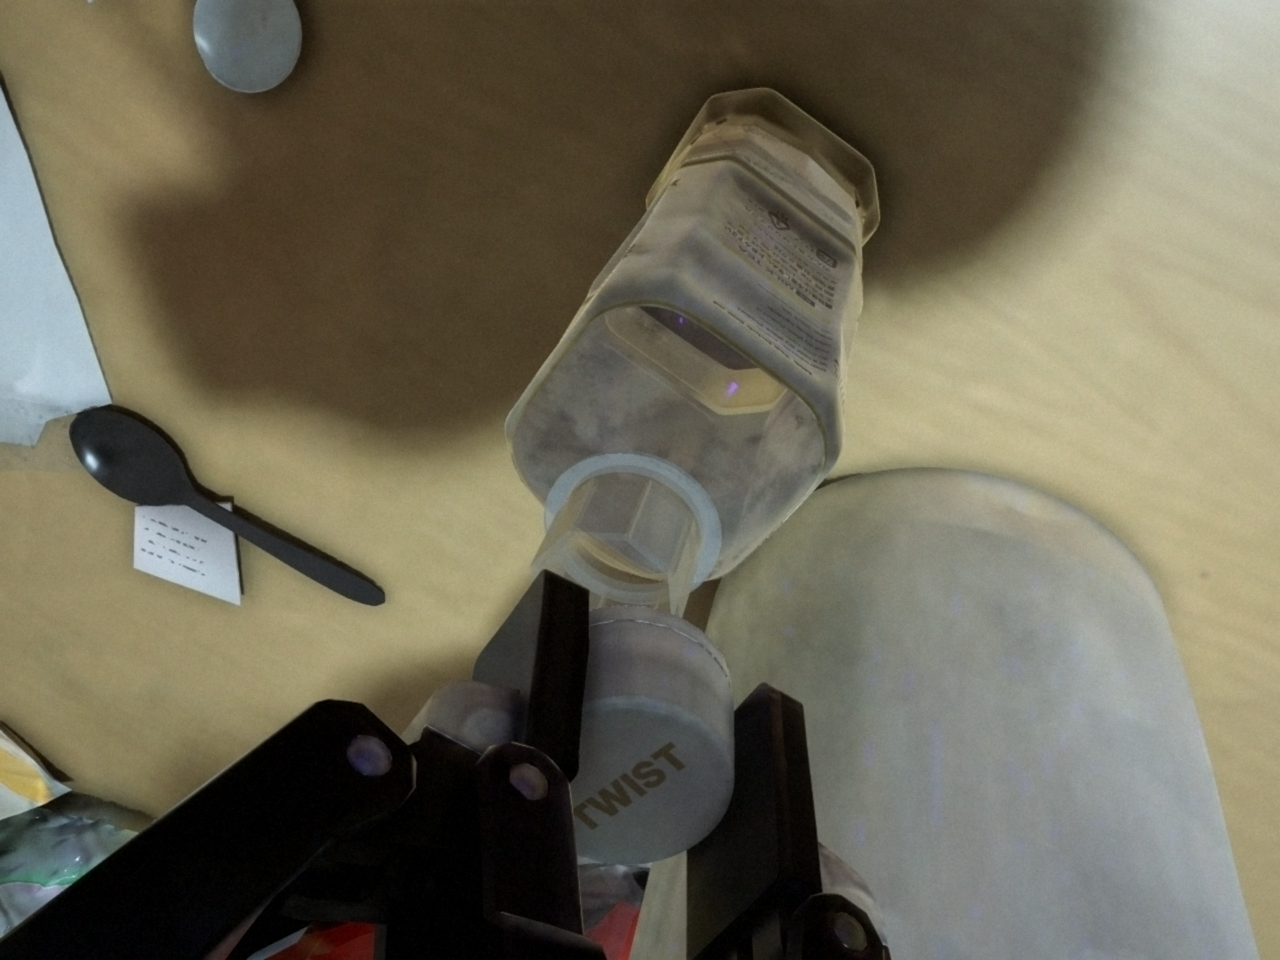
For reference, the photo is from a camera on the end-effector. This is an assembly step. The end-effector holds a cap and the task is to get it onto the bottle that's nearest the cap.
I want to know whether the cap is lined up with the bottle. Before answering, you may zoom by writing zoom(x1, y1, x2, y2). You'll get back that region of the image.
zoom(360, 480, 760, 880)
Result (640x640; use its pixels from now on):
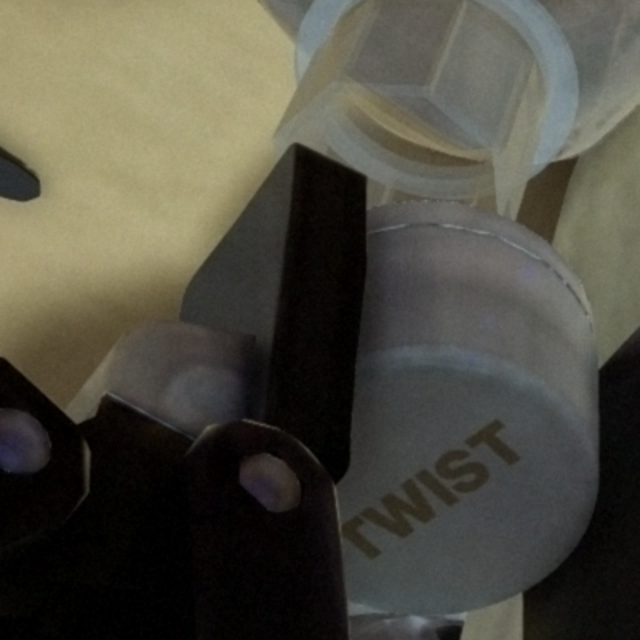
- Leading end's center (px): (425, 341)
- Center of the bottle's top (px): (391, 184)
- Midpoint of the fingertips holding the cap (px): (450, 312)
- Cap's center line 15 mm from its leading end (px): (427, 445)
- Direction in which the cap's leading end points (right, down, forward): [-0.02, -0.46, 0.89]
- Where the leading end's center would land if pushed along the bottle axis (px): (472, 202)

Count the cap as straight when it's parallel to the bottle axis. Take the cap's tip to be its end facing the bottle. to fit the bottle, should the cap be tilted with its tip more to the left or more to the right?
right

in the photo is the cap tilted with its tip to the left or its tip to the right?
left

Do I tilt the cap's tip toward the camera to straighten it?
Yes.

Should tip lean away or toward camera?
toward

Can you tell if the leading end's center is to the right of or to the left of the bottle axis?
Right

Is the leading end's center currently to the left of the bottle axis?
No
